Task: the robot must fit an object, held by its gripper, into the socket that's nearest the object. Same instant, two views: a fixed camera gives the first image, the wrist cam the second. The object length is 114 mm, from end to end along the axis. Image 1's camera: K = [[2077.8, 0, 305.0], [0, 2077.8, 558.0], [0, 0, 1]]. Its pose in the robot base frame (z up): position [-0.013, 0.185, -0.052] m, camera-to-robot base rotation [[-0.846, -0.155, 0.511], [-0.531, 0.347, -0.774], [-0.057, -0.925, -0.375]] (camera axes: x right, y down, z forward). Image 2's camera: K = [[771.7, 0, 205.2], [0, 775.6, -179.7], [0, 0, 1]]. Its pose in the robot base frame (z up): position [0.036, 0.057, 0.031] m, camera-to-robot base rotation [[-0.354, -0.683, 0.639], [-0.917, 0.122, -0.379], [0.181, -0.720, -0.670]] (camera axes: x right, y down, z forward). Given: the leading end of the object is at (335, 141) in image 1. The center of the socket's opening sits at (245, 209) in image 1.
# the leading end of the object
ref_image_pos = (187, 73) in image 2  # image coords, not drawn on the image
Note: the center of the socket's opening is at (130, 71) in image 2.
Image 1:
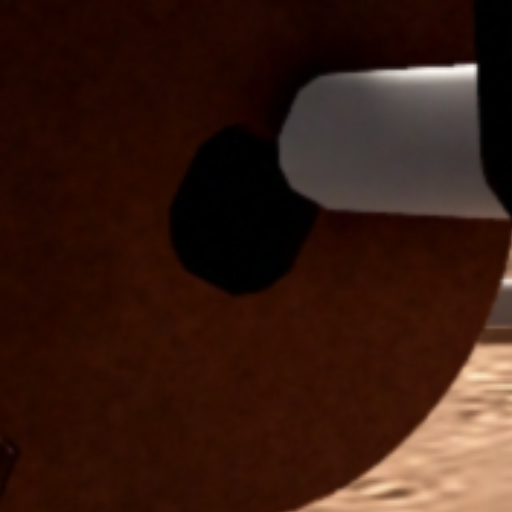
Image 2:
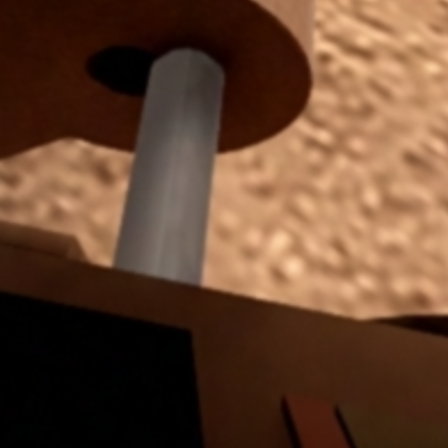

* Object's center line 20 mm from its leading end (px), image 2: (170, 183)
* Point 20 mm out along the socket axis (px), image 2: (104, 186)
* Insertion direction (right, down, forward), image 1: [-0.49, -0.30, 0.82]
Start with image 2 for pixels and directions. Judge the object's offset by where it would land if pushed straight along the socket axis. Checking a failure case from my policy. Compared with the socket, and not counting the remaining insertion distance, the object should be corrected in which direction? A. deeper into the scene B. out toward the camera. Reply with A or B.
A
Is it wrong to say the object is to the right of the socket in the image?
No
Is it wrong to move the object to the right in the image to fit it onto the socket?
Yes
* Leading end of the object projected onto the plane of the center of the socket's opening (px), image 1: (330, 140)
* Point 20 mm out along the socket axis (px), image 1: (351, 247)
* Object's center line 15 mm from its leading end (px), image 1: (416, 141)
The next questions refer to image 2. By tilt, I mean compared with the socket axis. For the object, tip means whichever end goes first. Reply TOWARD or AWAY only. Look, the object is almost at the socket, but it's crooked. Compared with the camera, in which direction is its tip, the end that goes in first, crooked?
AWAY
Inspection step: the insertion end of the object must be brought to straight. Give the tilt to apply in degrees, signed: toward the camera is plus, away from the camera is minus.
8°
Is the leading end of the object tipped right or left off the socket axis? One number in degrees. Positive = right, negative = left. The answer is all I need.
0
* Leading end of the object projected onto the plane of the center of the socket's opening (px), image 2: (188, 68)
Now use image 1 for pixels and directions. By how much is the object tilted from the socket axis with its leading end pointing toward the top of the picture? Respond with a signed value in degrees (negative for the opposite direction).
-7
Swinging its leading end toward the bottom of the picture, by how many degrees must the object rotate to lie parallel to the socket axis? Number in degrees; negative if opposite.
-7
